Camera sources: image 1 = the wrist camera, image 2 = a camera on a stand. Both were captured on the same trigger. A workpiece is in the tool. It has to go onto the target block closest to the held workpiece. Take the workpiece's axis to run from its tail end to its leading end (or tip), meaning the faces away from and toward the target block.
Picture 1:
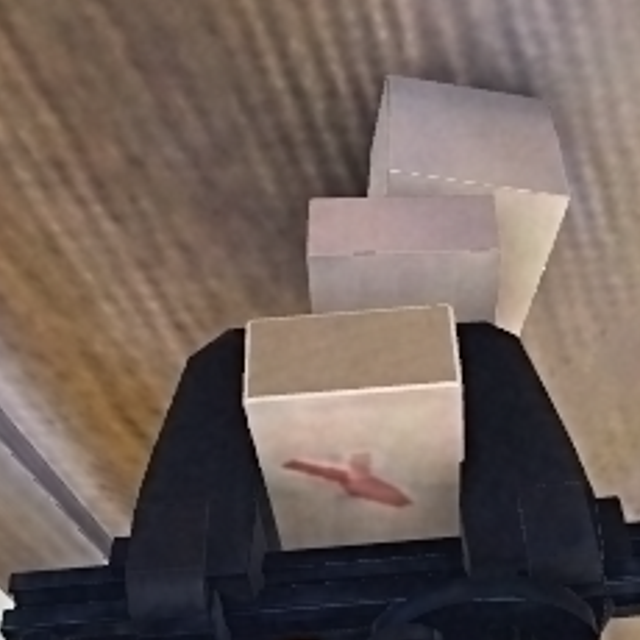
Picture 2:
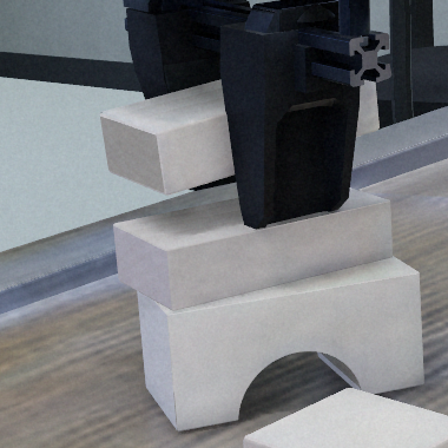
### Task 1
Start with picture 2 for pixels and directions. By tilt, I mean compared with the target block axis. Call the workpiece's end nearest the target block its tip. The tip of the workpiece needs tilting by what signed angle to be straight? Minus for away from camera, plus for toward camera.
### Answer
+4°
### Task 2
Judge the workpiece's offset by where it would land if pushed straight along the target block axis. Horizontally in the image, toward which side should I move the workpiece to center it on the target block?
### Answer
The right.
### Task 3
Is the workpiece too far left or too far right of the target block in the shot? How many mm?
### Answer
Left, 1 mm
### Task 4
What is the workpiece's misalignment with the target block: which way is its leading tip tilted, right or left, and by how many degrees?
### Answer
Right, 3 degrees
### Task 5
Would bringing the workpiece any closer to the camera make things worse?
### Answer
No
